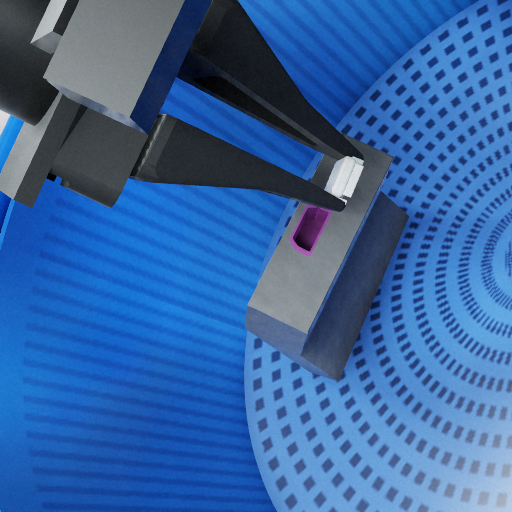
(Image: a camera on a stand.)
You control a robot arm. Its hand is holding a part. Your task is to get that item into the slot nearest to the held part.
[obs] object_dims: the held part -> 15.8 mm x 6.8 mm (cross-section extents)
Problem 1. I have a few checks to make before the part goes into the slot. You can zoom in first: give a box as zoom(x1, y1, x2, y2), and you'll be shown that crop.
zoom(260, 130, 430, 300)
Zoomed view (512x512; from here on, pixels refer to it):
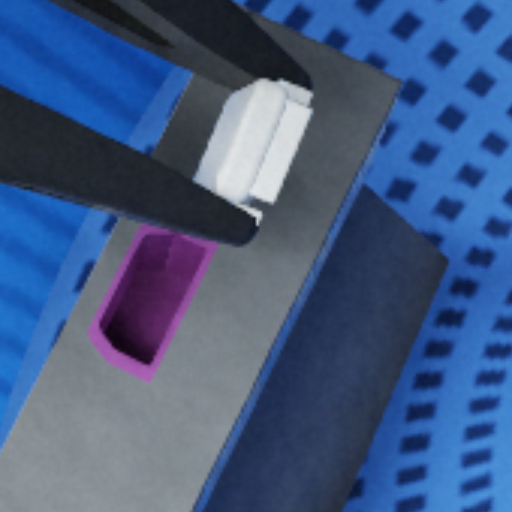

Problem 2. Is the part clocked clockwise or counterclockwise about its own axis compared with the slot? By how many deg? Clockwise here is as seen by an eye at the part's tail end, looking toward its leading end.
Counterclockwise, 4 degrees

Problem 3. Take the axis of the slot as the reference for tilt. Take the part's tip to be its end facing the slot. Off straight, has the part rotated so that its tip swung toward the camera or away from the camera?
Away from the camera

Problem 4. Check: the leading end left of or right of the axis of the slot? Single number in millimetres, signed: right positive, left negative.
5.3

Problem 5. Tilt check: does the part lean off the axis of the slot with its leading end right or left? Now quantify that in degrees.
Left, 7 degrees

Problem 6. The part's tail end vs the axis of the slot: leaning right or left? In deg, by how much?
Right, 7 degrees

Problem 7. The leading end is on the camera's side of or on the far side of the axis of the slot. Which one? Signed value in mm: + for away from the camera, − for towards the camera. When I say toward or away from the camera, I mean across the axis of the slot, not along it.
6.6
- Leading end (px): (234, 156)
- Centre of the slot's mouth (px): (150, 293)
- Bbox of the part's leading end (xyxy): [188, 95, 277, 210]
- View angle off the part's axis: 9 degrees
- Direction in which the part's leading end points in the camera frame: [-0.07, -0.01, 1.00]
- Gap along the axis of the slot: 35.3 mm
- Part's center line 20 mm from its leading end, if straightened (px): (253, 92)
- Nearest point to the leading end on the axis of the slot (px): (174, 197)
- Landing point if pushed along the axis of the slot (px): (205, 256)
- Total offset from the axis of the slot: 8.5 mm
